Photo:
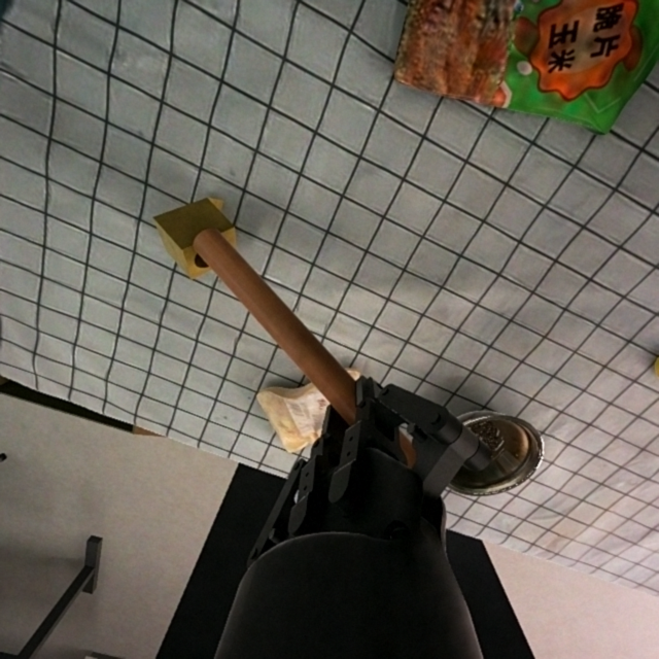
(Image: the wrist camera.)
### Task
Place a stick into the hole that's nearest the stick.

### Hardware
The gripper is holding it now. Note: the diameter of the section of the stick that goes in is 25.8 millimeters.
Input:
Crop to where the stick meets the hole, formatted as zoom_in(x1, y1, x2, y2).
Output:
zoom_in(150, 190, 290, 330)
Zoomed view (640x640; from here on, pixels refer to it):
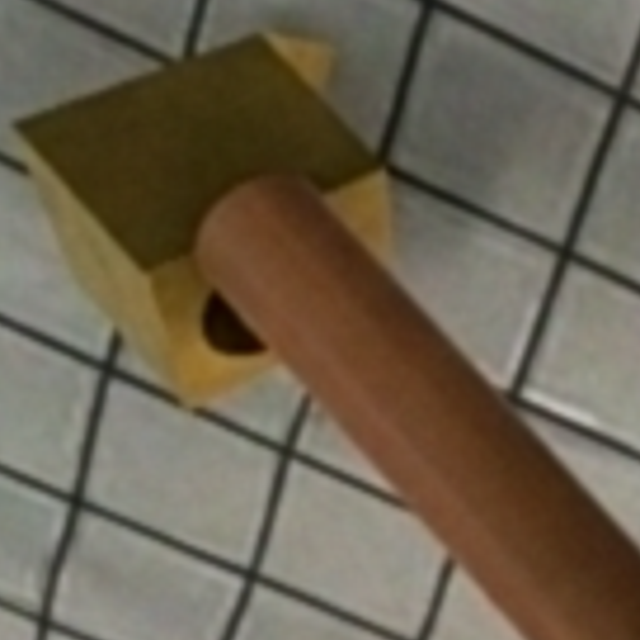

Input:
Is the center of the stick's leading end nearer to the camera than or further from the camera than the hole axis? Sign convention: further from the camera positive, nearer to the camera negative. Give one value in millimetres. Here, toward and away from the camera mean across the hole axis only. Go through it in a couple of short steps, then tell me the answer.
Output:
Leading end at (259, 230), hole at (266, 303)
Gap along the axis ≈ 0.0 mm
Pushed straight in, it lands at (259, 230)
Its miss has a component of 61.7 px nearer to the camera
Scale that way ≈ 3.45 px/mm
Offset = 61.7 / 3.45 = 17.9 mm
Answer: -17.9

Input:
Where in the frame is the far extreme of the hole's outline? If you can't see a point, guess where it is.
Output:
(296, 334)

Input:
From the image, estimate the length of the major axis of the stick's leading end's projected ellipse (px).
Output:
140

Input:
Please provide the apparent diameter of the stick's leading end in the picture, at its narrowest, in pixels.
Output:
95

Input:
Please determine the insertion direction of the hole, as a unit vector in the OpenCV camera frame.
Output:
[-0.68, -0.72, 0.15]

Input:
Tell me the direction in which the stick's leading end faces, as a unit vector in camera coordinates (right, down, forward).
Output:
[-0.67, -0.72, 0.15]

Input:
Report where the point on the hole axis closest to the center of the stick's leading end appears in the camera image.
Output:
(266, 302)
